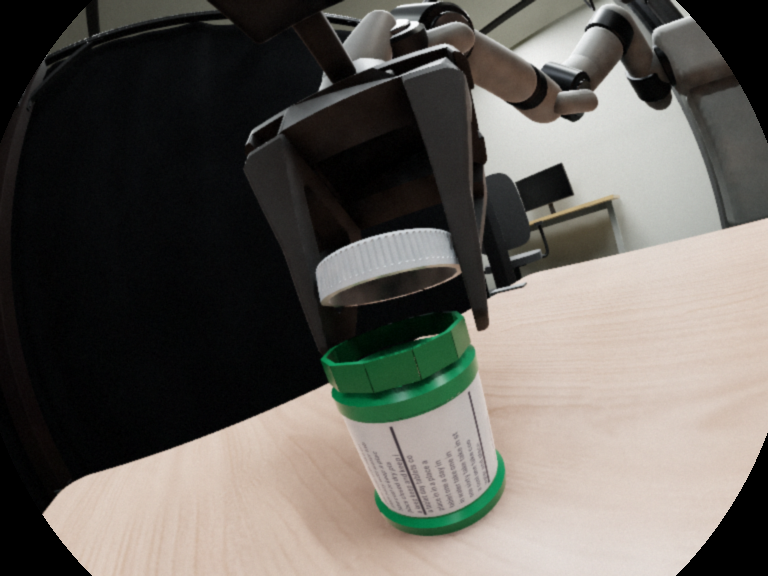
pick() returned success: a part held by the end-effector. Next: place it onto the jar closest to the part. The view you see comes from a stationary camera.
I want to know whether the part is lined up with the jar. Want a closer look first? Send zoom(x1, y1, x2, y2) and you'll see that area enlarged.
zoom(280, 180, 530, 430)
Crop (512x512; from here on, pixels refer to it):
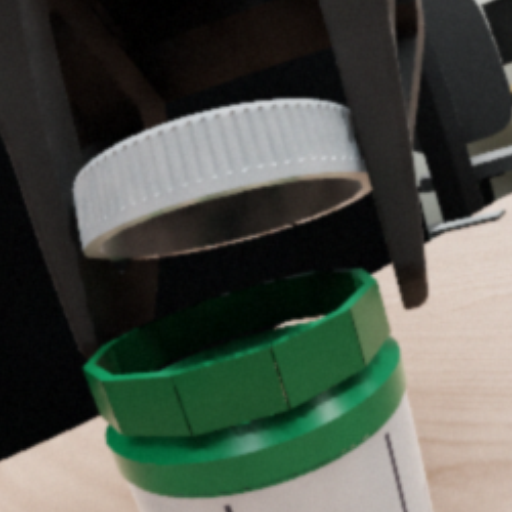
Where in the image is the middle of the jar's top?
[228, 316]
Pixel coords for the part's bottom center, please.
[232, 222]
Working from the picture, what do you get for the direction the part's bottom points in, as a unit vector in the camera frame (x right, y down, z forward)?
[0.23, 0.96, -0.18]
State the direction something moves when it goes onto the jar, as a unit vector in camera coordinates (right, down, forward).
[0.31, 0.95, 0.03]
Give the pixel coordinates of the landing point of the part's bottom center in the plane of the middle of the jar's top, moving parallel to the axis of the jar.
[253, 289]
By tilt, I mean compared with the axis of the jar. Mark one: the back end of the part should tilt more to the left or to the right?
left
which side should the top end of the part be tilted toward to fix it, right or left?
left
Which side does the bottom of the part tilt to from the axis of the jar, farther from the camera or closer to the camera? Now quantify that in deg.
12° closer
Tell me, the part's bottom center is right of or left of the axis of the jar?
right
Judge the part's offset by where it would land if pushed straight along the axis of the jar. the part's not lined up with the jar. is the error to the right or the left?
to the right
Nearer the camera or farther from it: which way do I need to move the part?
Nearer the camera.
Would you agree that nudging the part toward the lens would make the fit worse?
No
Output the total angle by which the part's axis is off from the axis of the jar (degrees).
13
